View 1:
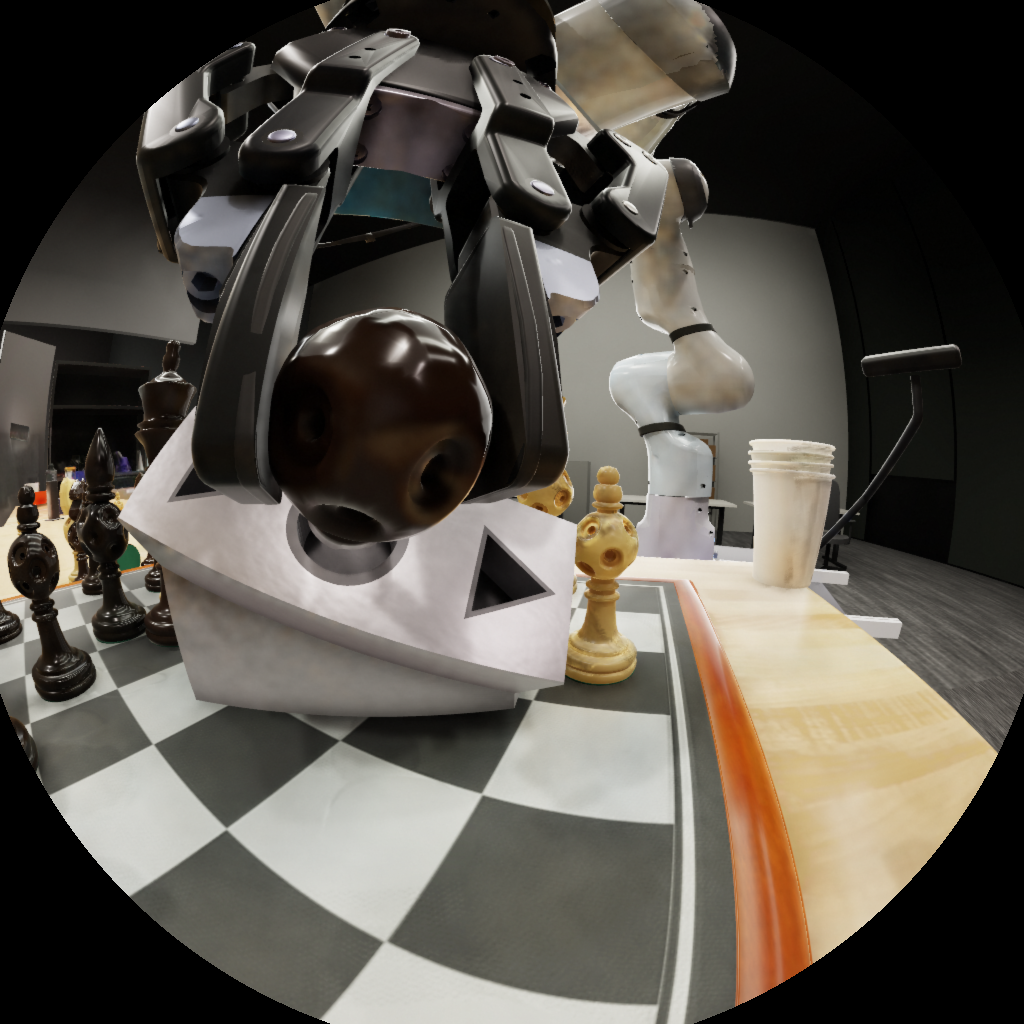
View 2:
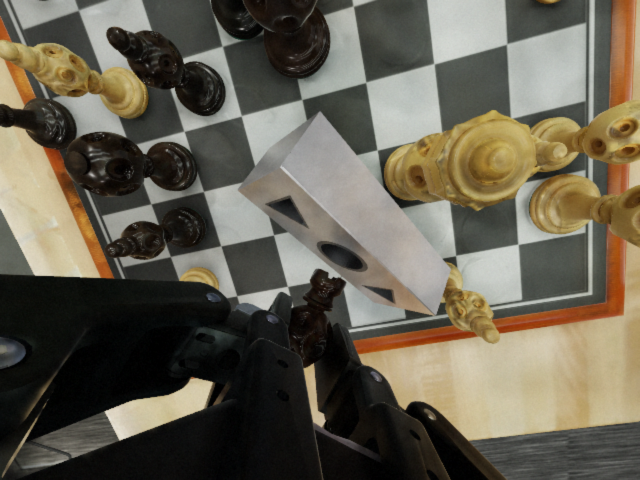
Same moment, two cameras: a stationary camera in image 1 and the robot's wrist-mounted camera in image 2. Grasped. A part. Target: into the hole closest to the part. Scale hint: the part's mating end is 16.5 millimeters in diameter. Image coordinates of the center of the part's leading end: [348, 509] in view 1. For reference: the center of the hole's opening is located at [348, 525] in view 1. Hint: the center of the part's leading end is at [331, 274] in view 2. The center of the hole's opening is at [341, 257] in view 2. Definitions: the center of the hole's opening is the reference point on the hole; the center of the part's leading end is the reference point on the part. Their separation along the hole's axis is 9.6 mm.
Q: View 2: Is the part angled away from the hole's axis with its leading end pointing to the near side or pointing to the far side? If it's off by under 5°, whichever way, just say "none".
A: Near side
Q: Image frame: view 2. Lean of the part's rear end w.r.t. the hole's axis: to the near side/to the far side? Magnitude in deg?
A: 11.2° to the far side
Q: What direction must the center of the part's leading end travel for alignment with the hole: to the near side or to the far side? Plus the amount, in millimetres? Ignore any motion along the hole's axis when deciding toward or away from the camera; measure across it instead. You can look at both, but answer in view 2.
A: 1.6 mm to the near side
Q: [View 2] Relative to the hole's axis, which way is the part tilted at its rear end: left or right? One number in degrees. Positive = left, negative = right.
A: -2.9
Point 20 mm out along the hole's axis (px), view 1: [350, 469]
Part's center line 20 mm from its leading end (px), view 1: [365, 462]
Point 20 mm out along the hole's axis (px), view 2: [322, 293]
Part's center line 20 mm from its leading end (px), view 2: [313, 314]
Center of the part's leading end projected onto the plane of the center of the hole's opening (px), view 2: [340, 257]
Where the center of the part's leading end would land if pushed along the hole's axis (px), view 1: [347, 532]
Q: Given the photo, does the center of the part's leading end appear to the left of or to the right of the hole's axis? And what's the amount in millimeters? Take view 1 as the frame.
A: 0.0 mm
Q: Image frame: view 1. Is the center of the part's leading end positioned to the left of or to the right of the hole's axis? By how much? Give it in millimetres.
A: 0.0 mm
